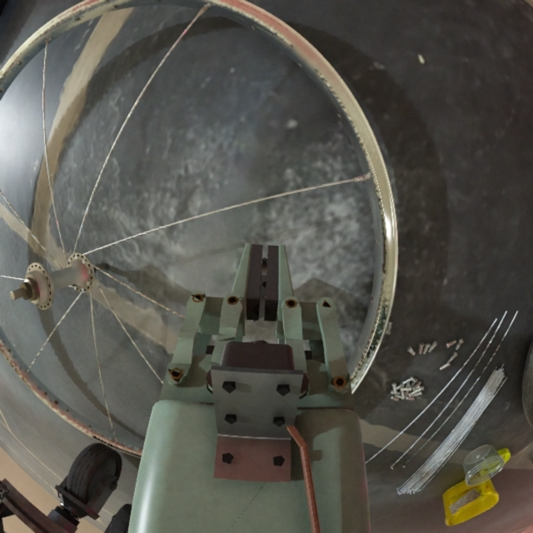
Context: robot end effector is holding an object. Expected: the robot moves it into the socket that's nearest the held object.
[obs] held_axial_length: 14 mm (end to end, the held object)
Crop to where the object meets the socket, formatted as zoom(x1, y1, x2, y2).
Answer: zoom(220, 230, 320, 330)
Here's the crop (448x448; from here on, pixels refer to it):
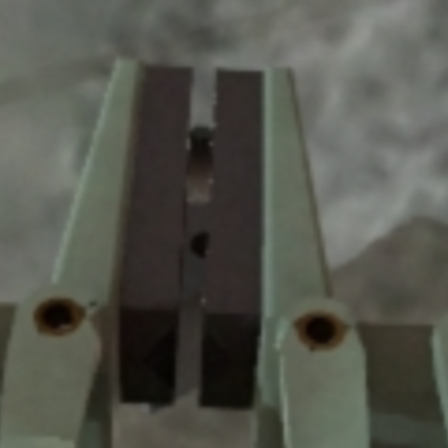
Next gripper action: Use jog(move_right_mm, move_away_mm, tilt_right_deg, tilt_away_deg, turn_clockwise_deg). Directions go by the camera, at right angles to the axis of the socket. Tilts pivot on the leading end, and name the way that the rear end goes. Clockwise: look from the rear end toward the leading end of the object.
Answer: jog(2.8, 4.2, 1, 0, 0)
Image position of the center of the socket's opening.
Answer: [208, 245]
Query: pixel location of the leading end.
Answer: [197, 193]
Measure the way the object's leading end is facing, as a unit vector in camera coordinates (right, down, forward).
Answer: [-0.05, 0.76, 0.65]
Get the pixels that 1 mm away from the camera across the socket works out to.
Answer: 3.9
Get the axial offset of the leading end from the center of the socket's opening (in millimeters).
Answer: 16 mm
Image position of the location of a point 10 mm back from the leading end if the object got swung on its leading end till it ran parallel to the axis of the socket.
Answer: [201, 149]
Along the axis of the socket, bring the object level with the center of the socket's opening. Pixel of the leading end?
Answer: [191, 260]
